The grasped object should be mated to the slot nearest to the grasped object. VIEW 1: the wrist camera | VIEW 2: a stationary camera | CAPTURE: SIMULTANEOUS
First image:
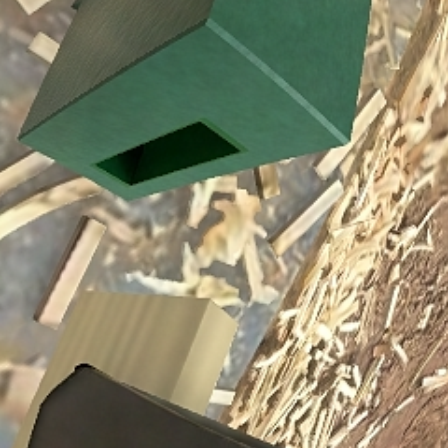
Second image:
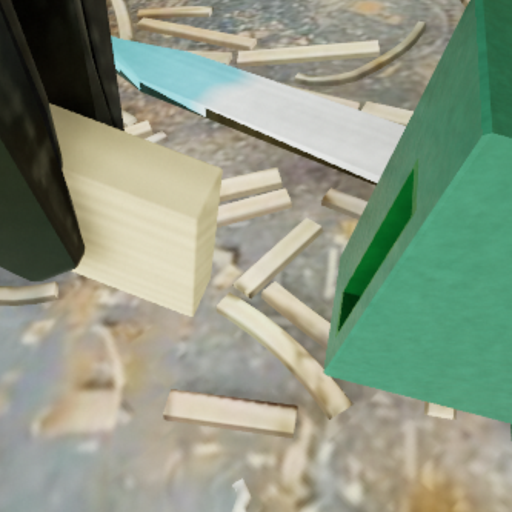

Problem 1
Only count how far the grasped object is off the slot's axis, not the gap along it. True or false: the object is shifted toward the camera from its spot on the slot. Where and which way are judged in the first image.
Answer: False
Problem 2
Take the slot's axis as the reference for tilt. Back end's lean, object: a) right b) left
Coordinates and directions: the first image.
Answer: b
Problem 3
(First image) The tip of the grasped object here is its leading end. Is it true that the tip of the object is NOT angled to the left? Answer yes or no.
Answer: yes
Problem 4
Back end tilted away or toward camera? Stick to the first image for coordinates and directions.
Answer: toward
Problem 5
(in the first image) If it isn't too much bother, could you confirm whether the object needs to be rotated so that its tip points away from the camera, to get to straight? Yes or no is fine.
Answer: No
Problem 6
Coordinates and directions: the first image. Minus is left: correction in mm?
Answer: -7 mm
